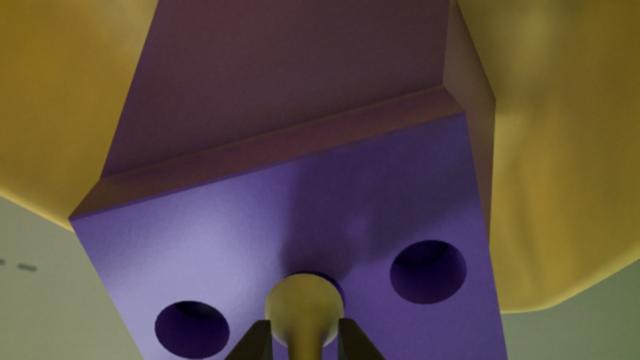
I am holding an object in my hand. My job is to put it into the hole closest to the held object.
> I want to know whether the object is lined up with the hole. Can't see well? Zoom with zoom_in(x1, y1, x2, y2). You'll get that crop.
zoom_in(200, 130, 430, 360)
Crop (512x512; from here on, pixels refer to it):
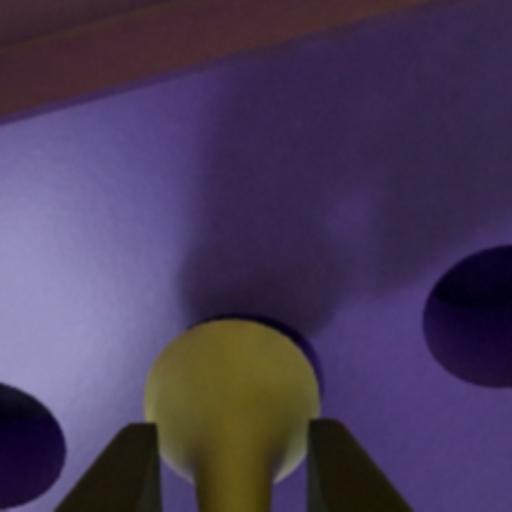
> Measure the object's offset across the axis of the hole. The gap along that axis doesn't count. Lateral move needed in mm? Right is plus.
0.9 mm
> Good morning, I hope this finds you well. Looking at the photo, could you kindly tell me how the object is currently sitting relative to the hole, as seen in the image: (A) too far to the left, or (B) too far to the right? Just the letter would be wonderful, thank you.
A
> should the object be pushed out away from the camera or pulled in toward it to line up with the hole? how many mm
pushed out away from the camera, 5.6 mm
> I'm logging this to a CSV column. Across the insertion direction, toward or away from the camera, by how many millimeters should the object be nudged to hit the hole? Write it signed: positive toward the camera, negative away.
-5.6
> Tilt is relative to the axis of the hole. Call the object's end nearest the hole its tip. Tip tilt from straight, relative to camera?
3° away from the camera.
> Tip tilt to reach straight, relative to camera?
3° toward the camera.
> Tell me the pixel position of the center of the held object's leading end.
(231, 392)
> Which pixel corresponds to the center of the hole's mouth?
(240, 384)
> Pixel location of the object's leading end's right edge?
(318, 391)
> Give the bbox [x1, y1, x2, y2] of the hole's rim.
[156, 314, 324, 450]
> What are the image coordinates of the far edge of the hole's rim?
(240, 451)
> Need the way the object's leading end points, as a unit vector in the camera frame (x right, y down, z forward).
[-0.02, -0.38, 0.93]
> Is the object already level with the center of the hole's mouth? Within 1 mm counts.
no
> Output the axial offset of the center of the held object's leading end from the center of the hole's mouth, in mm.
8.6 mm
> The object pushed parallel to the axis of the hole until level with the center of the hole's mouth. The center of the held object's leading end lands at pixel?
(231, 341)
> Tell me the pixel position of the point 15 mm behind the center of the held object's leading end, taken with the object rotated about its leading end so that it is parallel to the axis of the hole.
(232, 497)
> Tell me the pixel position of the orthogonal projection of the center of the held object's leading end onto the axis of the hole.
(241, 436)
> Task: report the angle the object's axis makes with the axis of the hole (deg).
3°
